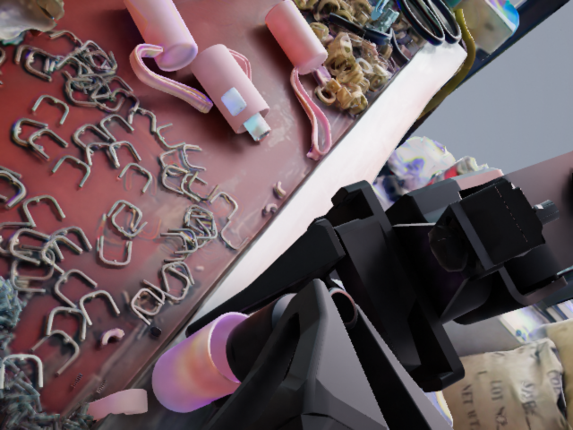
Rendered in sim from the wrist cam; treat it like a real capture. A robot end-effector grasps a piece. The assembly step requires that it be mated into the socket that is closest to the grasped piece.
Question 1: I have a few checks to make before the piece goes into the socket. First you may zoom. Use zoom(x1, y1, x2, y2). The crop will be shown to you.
zoom(150, 220, 360, 430)
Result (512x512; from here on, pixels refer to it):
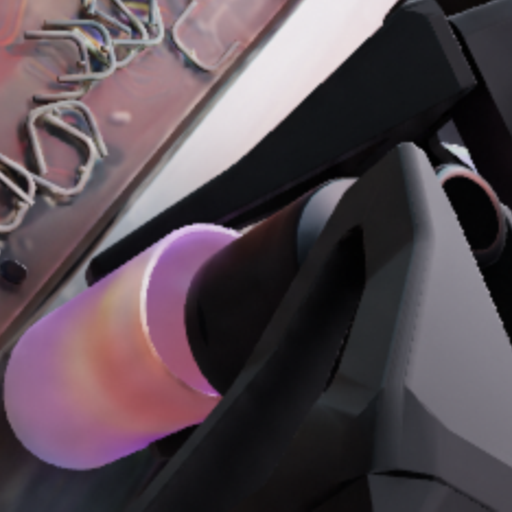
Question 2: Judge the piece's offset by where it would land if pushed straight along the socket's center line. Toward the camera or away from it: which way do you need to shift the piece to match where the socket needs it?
Away
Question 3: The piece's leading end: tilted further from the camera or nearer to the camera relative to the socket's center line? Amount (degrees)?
Nearer, 2 degrees
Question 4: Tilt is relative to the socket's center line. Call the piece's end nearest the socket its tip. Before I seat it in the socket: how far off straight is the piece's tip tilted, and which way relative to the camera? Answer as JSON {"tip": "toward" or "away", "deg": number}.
{"tip": "toward", "deg": 2}
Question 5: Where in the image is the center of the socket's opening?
(219,311)
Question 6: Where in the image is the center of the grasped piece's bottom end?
(256,328)
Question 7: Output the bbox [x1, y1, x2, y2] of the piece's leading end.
[181, 246, 326, 415]
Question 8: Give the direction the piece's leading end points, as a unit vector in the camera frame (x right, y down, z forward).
[-0.58, 0.47, 0.67]
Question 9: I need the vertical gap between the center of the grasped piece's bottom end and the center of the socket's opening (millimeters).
12 mm
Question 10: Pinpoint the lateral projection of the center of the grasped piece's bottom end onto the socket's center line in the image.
(257,291)
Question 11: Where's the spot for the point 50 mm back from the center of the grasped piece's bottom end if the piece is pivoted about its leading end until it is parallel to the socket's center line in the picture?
(451,230)
